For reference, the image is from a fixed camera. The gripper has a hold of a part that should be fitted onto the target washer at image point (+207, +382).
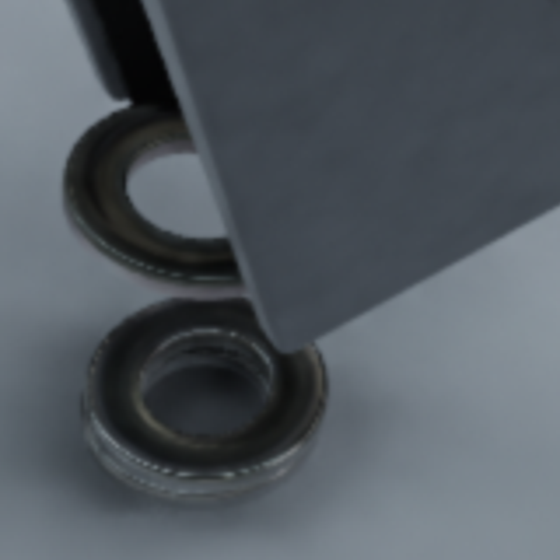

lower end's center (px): (195, 204)
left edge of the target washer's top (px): (82, 386)
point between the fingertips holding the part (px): (356, 114)
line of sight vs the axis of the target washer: 39°
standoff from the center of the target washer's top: 22 mm
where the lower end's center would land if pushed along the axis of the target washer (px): (202, 389)
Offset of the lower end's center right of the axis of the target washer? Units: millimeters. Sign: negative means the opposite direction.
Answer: 0
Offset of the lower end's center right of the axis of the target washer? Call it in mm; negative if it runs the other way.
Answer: 0
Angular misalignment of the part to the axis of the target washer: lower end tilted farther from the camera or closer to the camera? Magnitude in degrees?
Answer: closer, 2°
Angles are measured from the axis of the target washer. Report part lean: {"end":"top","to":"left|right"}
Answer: {"end":"top","to":"right"}
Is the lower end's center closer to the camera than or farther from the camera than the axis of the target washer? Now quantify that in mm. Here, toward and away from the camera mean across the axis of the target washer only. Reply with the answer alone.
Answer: closer, 1 mm
